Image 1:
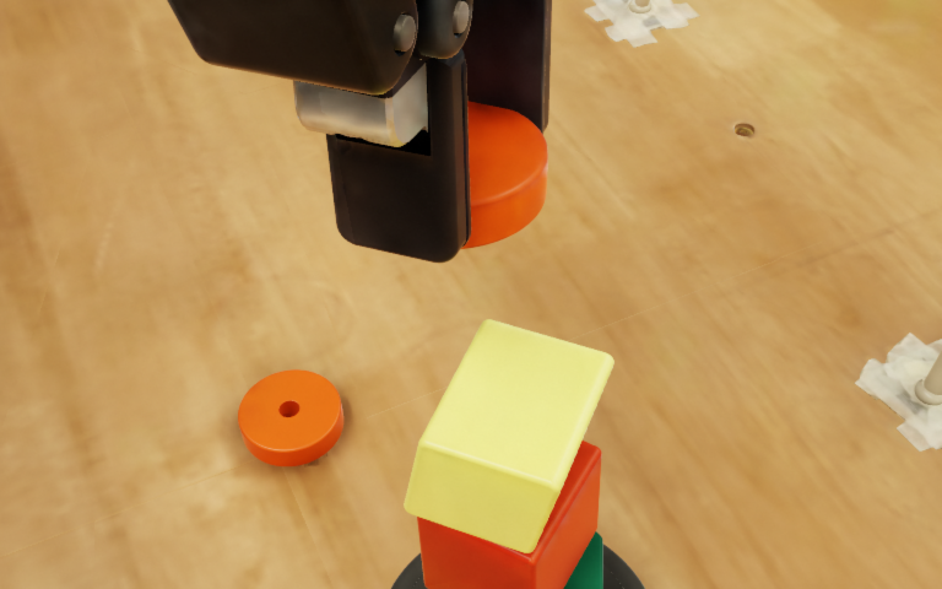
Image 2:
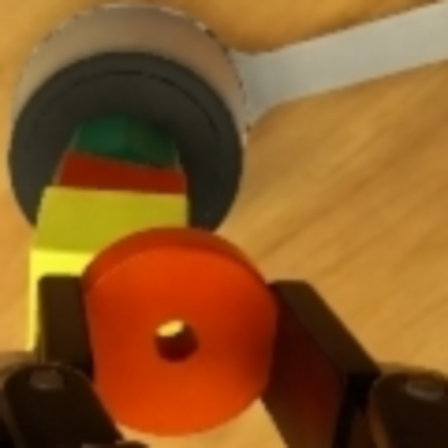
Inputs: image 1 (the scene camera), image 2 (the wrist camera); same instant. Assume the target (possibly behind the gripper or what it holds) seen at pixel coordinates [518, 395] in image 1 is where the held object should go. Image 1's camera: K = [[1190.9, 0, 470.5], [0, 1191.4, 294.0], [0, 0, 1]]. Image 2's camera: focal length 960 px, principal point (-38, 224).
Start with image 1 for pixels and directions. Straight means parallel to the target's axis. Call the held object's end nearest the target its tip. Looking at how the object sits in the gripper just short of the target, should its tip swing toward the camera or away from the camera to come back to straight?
Its tip should swing 8° away from the camera.

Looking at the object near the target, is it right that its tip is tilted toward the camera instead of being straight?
Yes

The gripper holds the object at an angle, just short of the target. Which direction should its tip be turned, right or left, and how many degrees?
Right, 2 degrees

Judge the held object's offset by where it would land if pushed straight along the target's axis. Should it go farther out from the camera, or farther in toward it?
Farther in toward the camera, 18.1 mm.

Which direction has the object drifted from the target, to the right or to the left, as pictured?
It has drifted to the left.

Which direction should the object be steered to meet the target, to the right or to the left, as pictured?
It should be steered to the right.
